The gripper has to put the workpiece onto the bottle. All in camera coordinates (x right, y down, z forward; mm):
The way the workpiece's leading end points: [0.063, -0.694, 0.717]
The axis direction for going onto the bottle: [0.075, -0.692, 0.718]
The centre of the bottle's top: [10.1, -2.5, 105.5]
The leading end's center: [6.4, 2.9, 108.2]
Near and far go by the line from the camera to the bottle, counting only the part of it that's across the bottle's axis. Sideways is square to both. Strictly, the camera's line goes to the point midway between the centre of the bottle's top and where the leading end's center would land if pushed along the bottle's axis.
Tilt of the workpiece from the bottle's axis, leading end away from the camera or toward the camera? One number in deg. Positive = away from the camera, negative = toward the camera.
0
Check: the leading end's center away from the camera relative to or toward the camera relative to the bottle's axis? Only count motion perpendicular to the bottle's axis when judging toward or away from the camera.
Away
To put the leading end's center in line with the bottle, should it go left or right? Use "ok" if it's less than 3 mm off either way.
Right
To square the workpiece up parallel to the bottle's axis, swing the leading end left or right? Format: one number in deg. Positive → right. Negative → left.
1
